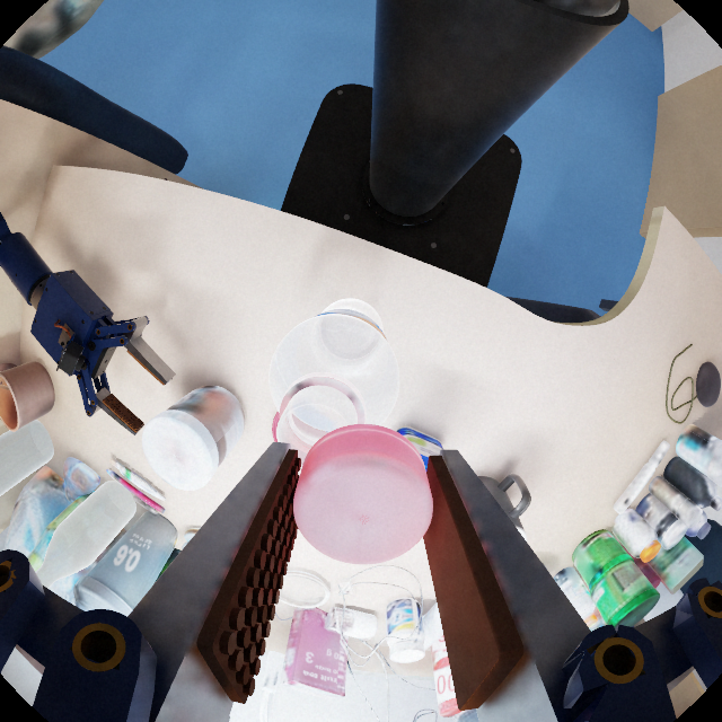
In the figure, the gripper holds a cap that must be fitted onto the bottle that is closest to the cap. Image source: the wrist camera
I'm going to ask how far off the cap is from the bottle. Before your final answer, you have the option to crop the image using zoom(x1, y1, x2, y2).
zoom(150, 310, 440, 600)
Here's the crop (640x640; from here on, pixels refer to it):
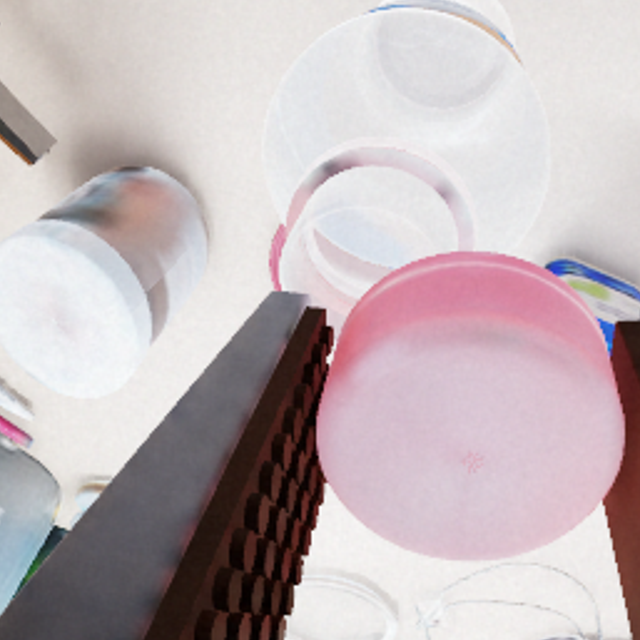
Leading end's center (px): (471, 375)
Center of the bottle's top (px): (365, 281)
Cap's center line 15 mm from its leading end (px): (470, 450)
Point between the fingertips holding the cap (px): (470, 396)
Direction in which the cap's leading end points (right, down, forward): [0.01, -0.16, 0.99]
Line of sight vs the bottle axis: 28°

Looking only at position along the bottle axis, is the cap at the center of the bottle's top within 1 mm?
No
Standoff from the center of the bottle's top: 0.0238 m
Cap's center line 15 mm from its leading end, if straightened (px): (469, 459)

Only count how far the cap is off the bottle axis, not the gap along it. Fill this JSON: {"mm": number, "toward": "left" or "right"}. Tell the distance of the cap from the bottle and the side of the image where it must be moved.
{"mm": 15.4, "toward": "left"}

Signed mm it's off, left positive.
-15.4 mm

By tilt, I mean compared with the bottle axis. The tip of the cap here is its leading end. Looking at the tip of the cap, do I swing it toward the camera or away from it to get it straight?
Toward

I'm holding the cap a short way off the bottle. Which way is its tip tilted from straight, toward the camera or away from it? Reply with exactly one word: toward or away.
away
